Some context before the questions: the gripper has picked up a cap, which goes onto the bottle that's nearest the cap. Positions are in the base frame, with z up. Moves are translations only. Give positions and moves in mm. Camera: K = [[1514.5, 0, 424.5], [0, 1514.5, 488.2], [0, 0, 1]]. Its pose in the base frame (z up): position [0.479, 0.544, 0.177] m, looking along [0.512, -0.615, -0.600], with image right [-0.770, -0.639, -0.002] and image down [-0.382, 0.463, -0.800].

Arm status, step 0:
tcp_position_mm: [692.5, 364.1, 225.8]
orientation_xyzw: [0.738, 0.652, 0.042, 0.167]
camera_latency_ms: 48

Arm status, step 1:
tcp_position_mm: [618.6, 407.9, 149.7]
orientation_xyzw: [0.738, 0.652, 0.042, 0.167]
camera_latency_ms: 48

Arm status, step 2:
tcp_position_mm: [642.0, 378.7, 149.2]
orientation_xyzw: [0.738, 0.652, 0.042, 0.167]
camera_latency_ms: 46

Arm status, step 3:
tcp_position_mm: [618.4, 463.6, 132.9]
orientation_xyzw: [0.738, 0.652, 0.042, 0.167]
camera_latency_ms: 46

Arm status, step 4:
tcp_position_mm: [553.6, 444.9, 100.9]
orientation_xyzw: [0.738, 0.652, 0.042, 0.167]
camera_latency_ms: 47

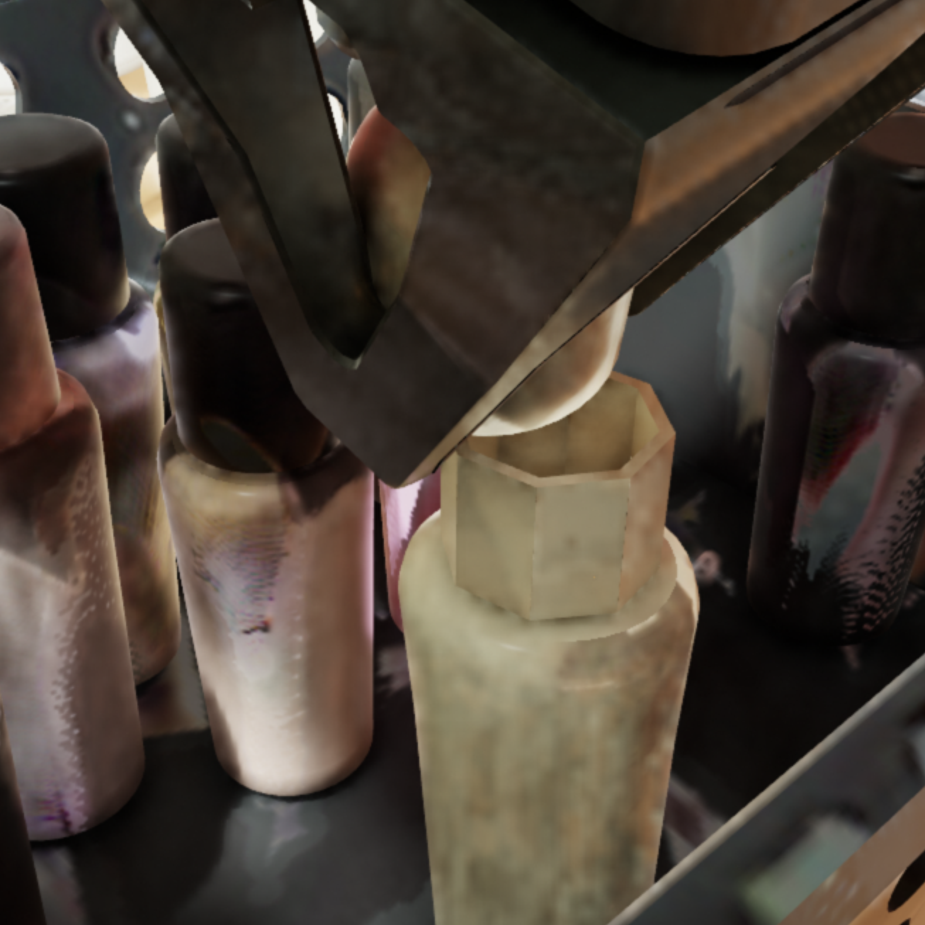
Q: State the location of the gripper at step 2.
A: [642.0, 378.7, 149.2]
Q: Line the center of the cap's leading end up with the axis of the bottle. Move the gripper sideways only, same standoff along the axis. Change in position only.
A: [-8.4, -1.6, 0.0]
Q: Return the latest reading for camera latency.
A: 47 ms
